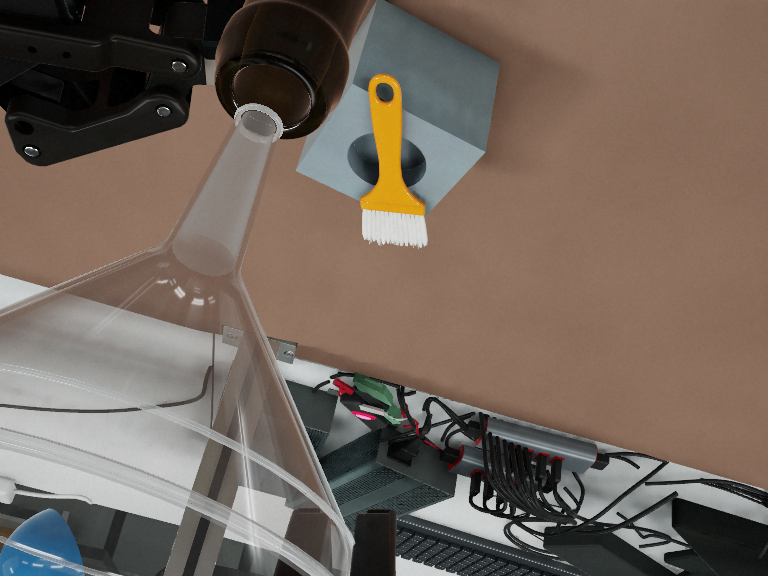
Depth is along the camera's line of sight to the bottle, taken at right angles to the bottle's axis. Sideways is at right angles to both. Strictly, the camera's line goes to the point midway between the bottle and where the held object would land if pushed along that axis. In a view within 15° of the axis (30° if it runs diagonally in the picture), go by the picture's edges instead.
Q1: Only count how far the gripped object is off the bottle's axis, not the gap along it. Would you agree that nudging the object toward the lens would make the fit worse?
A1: No

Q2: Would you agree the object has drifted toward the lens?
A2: No

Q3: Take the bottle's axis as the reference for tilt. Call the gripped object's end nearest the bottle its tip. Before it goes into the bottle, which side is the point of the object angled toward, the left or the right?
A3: It's angled toward the right.
